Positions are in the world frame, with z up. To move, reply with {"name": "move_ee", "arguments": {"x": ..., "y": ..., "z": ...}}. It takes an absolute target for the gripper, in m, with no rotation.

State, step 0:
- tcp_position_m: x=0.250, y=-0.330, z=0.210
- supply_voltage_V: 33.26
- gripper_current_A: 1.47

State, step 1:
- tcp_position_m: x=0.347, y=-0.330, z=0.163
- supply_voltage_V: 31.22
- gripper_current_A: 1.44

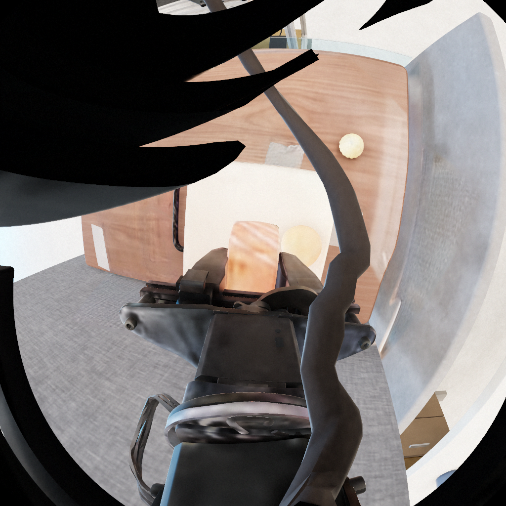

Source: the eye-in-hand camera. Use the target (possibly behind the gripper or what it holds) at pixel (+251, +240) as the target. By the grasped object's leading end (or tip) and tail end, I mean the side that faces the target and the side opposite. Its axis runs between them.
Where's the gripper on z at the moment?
0.163

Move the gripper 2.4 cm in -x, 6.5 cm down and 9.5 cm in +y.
{"name": "move_ee", "arguments": {"x": 0.323, "y": -0.235, "z": 0.098}}

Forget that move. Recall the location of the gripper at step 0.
x=0.250, y=-0.330, z=0.210

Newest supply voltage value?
31.22 V
